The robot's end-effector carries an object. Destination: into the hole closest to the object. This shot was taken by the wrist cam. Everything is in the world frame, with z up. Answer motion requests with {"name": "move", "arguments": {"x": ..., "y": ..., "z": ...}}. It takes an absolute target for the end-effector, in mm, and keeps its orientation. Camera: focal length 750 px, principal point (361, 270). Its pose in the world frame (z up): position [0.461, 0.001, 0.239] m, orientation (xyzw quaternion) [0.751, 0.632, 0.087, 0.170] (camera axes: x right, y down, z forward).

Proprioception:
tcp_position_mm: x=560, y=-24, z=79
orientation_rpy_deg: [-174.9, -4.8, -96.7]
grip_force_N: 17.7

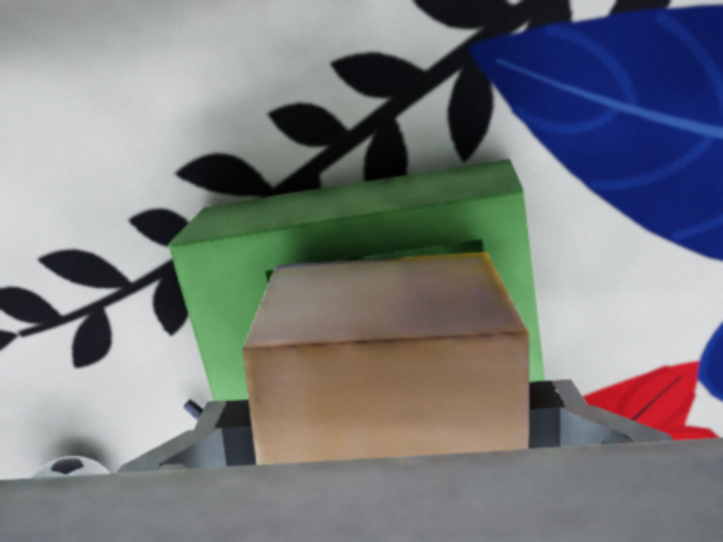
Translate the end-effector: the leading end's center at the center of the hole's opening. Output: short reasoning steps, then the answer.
Now at x=560, y=-24, z=79
Move by x=3, y=0, z=-6
x: 560 + 3 = 563
y: -24 + 0 = -24
z: 79 - 6 = 73
So: {"name": "move", "arguments": {"x": 563, "y": -24, "z": 73}}

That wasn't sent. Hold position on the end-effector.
{"name": "move", "arguments": {"x": 560, "y": -24, "z": 79}}

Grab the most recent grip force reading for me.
17.7 N
